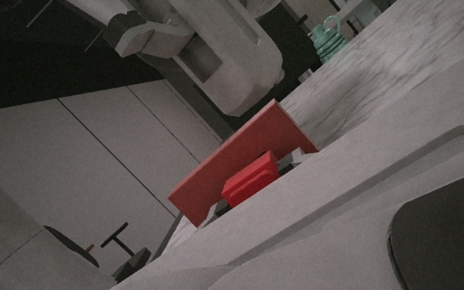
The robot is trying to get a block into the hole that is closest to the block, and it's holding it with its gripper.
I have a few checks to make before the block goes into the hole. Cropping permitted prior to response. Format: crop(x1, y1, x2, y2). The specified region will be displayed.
crop(170, 120, 330, 280)
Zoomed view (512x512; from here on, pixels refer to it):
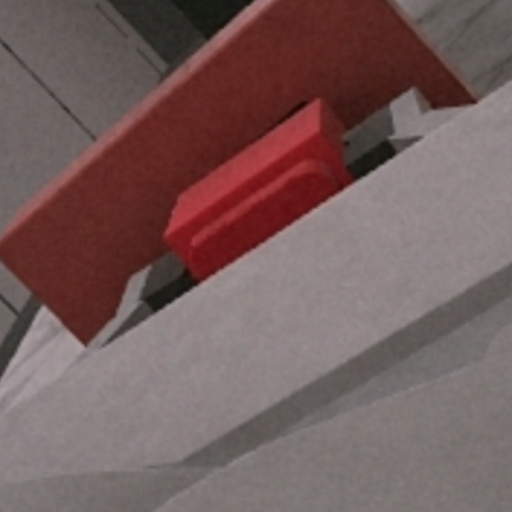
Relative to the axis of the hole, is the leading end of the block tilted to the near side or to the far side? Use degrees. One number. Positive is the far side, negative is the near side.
0
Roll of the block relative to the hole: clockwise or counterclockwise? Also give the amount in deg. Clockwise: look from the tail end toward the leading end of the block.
5 degrees clockwise
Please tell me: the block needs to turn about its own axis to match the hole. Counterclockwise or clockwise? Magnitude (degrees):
5 degrees counterclockwise
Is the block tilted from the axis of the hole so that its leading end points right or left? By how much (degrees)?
1 degree right
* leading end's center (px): (301, 214)
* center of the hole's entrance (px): (296, 221)
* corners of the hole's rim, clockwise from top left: (170, 211), (304, 99), (425, 230), (289, 334)
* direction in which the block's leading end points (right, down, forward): [0.12, -0.26, 0.96]
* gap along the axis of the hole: 0.7 mm
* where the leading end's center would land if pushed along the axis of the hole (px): (301, 213)
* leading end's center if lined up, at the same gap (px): (296, 222)
